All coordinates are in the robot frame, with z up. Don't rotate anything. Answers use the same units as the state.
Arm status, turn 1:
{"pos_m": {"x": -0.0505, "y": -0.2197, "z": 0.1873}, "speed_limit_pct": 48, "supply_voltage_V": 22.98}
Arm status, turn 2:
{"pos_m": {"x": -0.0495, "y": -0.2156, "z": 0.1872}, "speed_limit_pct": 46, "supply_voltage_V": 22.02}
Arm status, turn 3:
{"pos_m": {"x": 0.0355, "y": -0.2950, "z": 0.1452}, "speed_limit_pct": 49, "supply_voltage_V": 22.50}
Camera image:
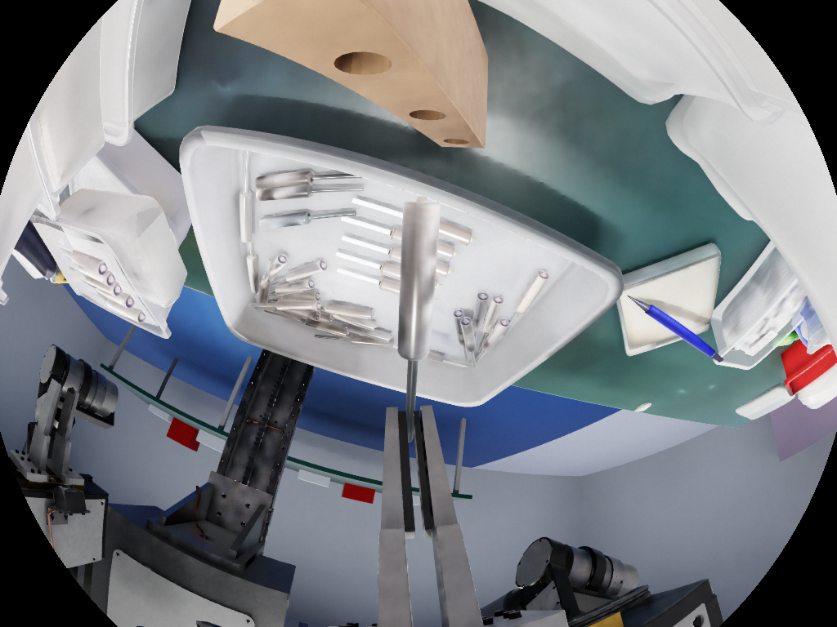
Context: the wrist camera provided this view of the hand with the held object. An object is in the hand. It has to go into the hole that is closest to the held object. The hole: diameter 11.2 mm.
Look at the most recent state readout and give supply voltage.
22.50 V

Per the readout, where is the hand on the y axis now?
-0.2950
